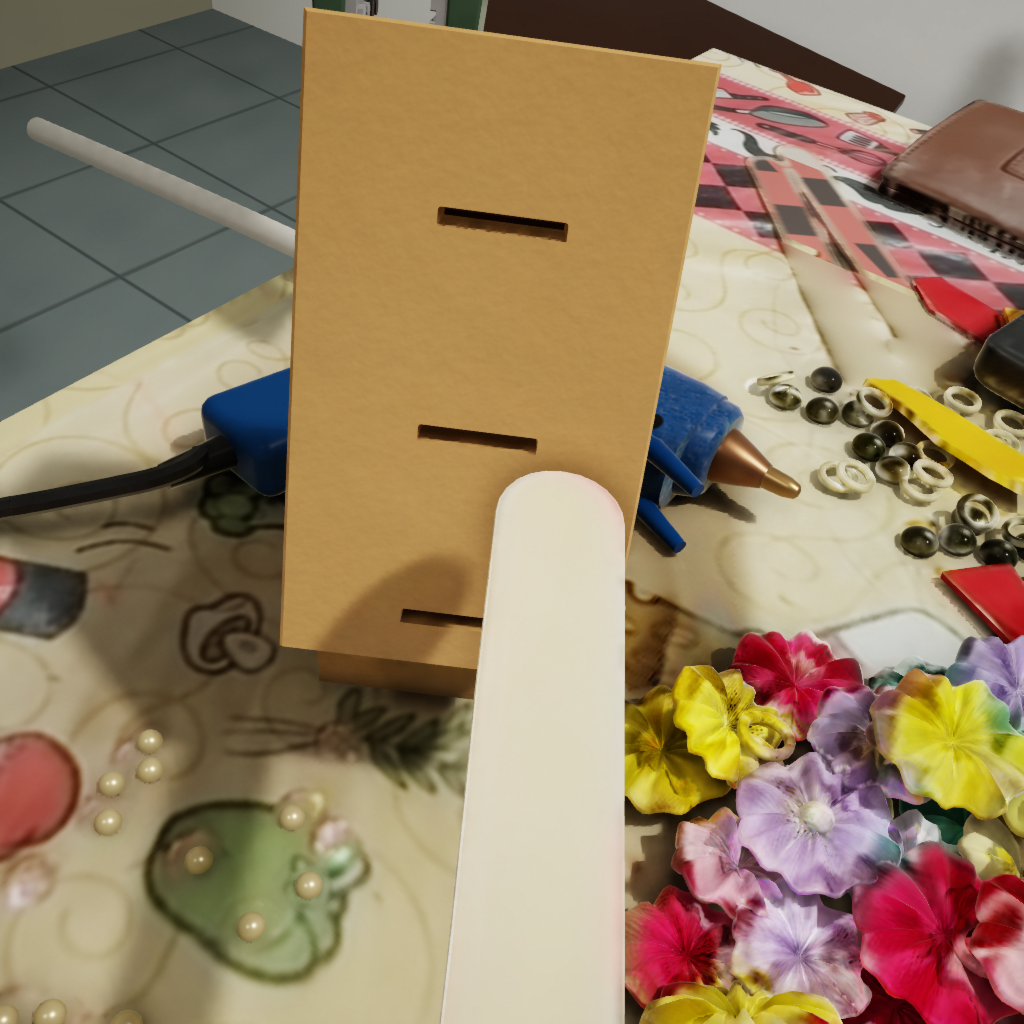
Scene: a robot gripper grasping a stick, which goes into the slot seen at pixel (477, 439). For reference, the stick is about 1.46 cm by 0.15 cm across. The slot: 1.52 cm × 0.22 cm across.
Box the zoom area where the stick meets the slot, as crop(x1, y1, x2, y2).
crop(310, 260, 830, 780)
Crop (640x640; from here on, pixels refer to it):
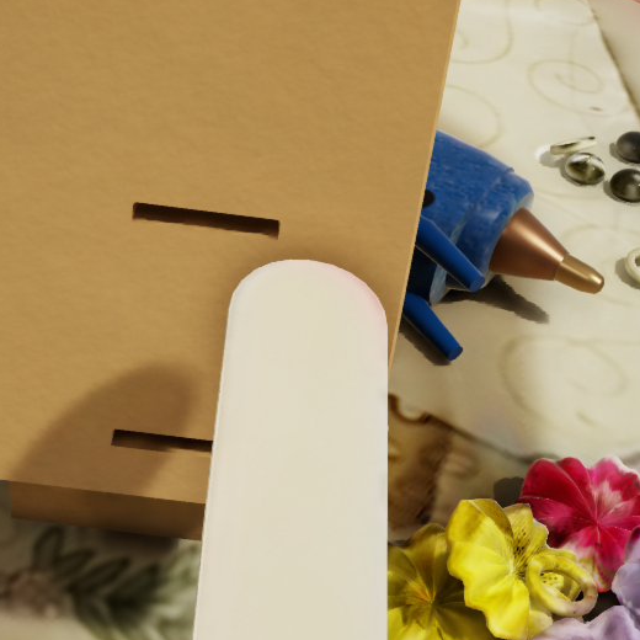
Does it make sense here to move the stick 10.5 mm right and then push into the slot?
No. That move goes the wrong way. Tilt the stick's back end 2° right and 26° to the near side, pivoting on its leading end. Shift the stick 10.5 mm left. Then guide it straight in.
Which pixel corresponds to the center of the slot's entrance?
[205, 221]
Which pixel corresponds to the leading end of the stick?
[310, 264]
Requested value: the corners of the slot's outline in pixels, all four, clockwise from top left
[133, 201], [280, 220], [278, 240], [131, 221]
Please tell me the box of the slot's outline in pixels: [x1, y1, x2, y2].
[131, 201, 280, 240]
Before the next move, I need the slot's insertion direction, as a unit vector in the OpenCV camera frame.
[0.02, -0.39, 0.92]
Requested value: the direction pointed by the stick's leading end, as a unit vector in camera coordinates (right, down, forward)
[0.08, -0.75, 0.65]
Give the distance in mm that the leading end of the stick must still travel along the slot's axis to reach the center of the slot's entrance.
10.8 mm
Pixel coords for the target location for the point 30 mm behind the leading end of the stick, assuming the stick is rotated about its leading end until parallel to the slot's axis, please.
[320, 414]
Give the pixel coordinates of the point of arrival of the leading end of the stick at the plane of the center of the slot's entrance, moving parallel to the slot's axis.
[308, 226]
